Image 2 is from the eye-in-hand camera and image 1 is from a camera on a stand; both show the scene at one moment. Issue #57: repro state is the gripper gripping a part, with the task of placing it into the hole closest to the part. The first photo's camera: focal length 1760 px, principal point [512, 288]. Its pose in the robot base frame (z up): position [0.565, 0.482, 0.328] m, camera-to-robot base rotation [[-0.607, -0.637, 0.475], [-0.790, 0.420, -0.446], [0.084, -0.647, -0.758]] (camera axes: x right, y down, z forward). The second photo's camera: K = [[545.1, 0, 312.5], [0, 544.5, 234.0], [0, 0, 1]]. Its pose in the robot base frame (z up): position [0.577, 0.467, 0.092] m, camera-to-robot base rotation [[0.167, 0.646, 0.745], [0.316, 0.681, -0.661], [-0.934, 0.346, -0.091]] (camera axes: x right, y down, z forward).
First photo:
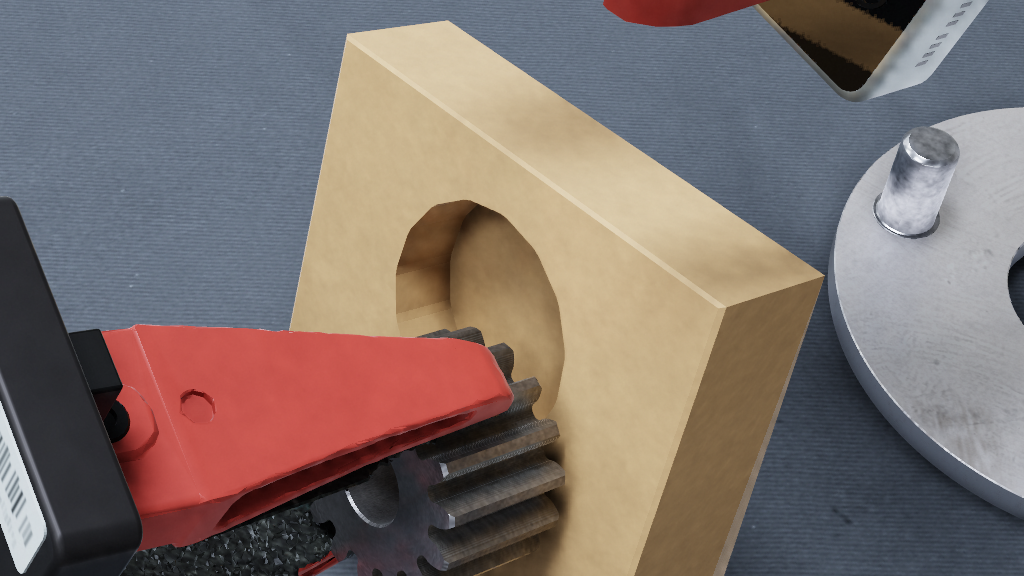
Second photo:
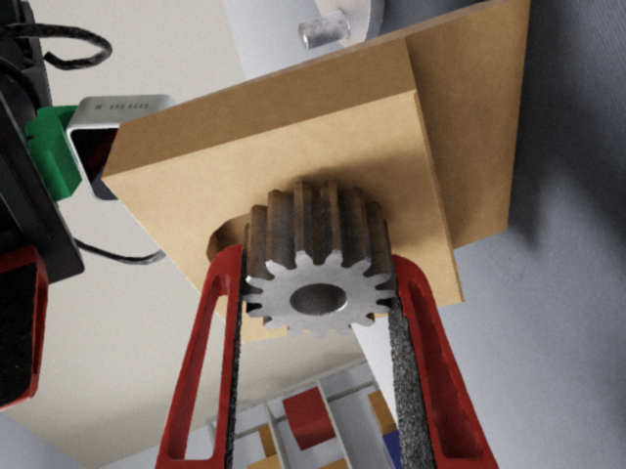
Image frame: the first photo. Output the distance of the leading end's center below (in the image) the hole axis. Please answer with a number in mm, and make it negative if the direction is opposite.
20.2
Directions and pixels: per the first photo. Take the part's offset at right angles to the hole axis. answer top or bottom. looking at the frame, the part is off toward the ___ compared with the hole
bottom
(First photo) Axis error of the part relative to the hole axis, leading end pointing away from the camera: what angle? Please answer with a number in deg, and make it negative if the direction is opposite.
-1
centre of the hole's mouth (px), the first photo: [475, 323]
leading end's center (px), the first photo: [484, 441]
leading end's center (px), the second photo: [315, 228]
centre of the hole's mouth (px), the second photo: [275, 256]
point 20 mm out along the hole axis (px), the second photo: [272, 308]
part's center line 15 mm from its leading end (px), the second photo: [317, 269]
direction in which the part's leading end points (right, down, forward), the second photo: [-0.03, -0.76, 0.65]
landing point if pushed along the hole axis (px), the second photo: [315, 222]
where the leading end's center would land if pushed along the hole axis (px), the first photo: [494, 438]
